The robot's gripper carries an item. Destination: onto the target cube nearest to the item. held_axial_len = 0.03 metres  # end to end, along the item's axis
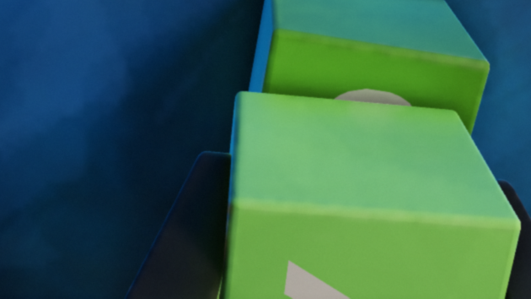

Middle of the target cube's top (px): (361, 147)
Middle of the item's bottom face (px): (333, 198)
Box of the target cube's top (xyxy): [236, 28, 494, 253]
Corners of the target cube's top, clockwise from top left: (272, 28), (494, 63), (440, 253), (236, 227)
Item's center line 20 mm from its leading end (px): (349, 282)
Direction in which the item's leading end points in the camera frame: [-0.06, -0.33, 0.94]
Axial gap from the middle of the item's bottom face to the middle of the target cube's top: 1.7 mm
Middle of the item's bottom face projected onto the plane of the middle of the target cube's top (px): (332, 192)
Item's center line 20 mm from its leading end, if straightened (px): (348, 286)

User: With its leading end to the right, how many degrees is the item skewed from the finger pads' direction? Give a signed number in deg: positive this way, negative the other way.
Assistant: 0

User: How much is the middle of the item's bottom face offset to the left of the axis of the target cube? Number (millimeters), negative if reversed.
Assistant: 5.3

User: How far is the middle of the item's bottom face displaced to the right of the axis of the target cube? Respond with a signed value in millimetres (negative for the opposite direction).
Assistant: -5.3

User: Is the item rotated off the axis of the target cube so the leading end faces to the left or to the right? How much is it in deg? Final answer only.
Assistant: Left, 1°

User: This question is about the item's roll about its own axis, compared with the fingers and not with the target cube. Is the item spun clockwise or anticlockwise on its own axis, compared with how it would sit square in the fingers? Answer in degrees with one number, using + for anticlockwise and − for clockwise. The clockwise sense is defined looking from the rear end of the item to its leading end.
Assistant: 1

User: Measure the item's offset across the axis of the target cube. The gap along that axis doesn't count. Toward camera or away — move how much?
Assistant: 5.9 mm toward the camera.

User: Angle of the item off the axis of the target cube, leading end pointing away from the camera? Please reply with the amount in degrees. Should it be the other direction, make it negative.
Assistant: 2

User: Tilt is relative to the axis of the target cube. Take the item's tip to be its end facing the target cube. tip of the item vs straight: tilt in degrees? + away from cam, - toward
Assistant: +2°

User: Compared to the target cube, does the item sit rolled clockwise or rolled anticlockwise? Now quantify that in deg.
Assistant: Anticlockwise, 4°
